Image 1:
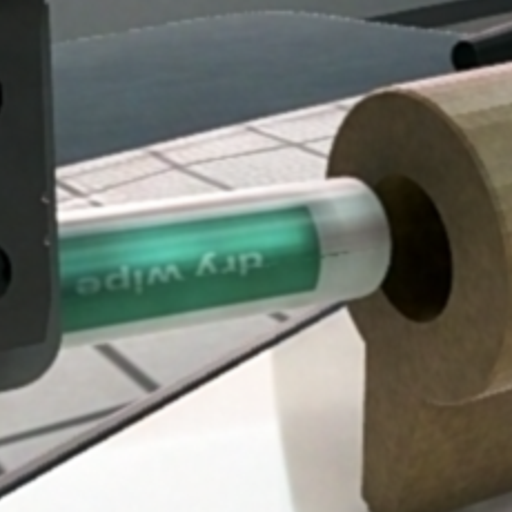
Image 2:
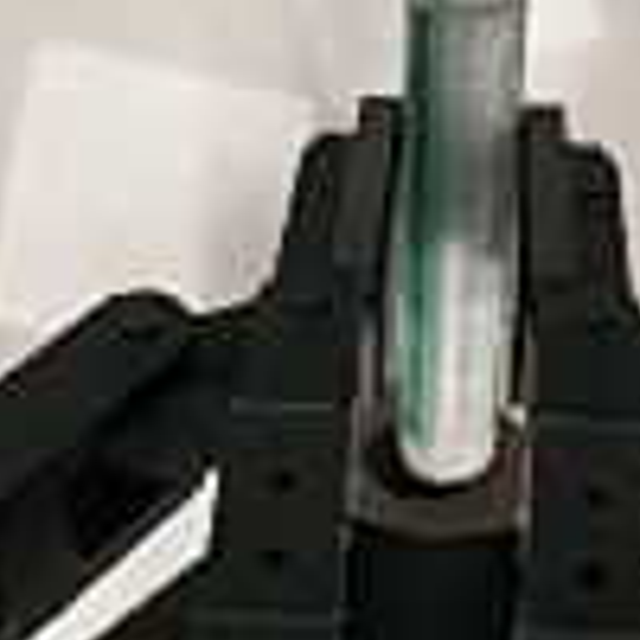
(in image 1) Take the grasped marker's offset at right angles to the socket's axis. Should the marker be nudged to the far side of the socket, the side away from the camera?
No
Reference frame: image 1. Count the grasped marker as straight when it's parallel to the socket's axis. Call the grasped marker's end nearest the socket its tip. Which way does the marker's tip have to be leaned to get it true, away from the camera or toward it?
Toward
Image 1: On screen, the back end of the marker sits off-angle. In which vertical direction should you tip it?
Down
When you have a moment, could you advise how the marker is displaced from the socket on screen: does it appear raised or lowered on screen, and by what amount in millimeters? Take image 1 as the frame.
Raised, 3 mm
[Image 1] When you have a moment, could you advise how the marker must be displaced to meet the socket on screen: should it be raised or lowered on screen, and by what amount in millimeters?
Lowered, 3 mm
